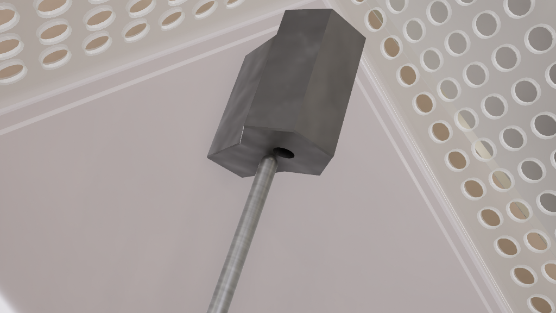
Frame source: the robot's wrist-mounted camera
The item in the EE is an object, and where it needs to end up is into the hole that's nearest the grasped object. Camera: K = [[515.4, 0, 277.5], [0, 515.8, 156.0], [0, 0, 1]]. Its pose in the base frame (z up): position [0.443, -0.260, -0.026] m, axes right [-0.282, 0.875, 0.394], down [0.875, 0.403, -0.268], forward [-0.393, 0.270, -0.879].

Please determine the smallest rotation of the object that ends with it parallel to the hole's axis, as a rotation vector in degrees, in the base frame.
[0, 0, 1]
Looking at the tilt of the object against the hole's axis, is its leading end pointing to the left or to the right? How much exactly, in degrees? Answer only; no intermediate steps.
1° right
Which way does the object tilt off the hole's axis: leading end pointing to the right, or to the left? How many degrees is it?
1° right
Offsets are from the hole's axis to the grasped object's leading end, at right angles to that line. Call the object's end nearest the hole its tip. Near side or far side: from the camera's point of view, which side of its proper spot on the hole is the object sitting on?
Far side
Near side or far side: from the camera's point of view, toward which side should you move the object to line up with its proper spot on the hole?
Near side
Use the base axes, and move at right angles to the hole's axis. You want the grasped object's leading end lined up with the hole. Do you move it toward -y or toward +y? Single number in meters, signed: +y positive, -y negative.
+0.0015
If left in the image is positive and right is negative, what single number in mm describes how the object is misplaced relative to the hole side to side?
+2.9 mm
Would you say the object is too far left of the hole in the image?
Yes
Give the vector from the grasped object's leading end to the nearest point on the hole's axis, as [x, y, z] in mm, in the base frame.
[0.0, 1.5, 4.9]
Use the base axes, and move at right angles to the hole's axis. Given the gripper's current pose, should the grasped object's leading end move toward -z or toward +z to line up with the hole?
+z
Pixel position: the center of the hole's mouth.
(283, 153)
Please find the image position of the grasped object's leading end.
(271, 155)
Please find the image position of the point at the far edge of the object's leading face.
(270, 159)
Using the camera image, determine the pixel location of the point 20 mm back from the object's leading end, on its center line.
(248, 222)
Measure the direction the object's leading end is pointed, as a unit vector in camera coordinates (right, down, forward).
[0.30, -0.87, 0.40]
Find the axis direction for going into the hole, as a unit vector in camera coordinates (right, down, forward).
[0.28, -0.88, 0.39]
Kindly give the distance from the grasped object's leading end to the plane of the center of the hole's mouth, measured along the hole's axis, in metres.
0.0001
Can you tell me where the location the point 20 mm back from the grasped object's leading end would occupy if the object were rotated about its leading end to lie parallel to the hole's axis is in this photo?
(249, 222)
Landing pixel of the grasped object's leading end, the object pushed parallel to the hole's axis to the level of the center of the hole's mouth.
(271, 155)
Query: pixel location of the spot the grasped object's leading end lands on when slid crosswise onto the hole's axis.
(283, 153)
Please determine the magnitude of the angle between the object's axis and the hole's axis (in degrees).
1
